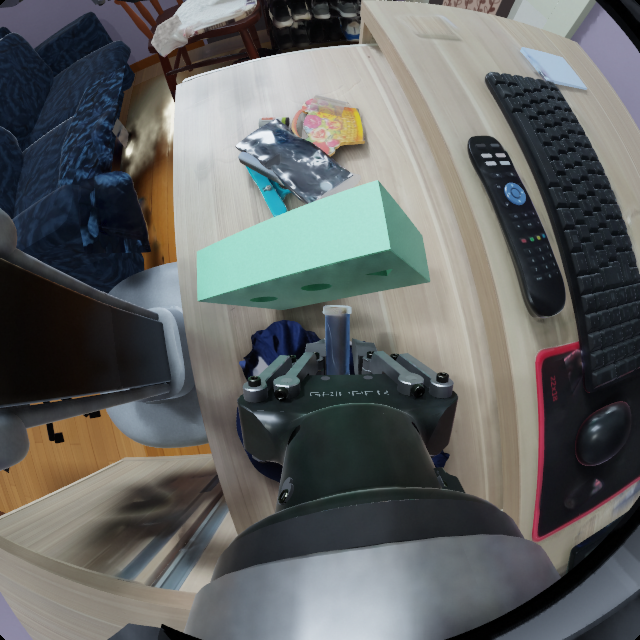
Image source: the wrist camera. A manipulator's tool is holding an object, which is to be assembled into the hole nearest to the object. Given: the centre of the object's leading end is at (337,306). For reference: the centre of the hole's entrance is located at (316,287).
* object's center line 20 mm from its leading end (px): (336,333)
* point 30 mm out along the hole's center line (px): (320,327)
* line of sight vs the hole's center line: 78°
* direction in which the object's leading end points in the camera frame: [0.01, -0.99, -0.11]
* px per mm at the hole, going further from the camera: 0.3
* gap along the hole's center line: 16.3 mm
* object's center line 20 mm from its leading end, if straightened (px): (339,333)
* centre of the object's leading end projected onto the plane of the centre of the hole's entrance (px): (334,284)
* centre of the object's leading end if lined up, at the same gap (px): (318,308)

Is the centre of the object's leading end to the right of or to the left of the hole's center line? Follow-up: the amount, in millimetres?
13.7 mm right

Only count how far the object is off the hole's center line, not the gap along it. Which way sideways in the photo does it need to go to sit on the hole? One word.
left

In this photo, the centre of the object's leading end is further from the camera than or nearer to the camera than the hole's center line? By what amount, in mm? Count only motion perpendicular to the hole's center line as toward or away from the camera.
Unclear from this view: somewhere between 13.0 mm nearer and 2.0 mm further. I'd look again from closer, or from another side.

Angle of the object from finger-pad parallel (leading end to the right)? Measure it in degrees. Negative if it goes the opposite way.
1

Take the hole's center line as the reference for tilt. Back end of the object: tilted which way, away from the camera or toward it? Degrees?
Away from the camera, 12°

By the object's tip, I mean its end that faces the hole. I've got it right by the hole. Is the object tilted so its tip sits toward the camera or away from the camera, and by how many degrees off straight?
Tip toward the camera, 12°
